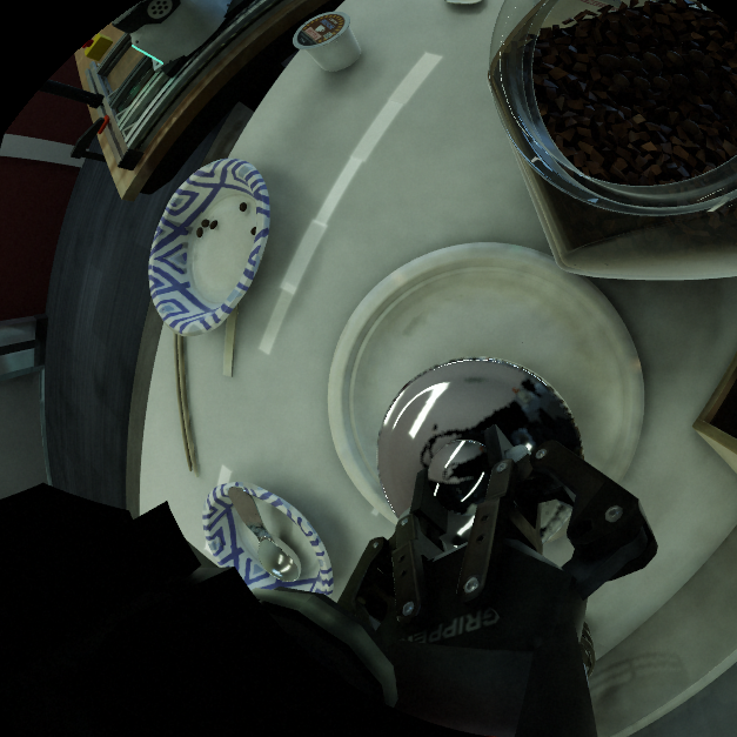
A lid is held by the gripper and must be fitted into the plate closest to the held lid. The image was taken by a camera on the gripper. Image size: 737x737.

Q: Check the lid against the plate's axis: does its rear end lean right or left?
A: left

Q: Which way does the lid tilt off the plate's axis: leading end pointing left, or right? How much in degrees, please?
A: 9° right

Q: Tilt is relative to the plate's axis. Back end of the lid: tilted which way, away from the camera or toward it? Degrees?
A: Toward the camera, 7°

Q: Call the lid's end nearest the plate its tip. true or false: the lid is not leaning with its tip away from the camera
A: false

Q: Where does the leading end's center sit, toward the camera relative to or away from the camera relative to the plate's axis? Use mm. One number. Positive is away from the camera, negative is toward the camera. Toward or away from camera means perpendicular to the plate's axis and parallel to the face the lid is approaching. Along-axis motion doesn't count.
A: 26

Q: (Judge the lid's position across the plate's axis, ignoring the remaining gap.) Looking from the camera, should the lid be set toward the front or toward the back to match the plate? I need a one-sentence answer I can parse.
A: It should be set toward the front.
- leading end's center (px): [478, 461]
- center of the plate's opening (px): [486, 413]
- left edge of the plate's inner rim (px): [342, 405]
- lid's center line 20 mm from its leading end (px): [472, 470]
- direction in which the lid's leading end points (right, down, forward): [0.34, -0.15, 0.93]
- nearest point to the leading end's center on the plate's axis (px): [485, 422]
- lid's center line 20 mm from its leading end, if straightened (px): [477, 474]
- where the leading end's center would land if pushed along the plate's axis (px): [479, 450]
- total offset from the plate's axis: 26 mm
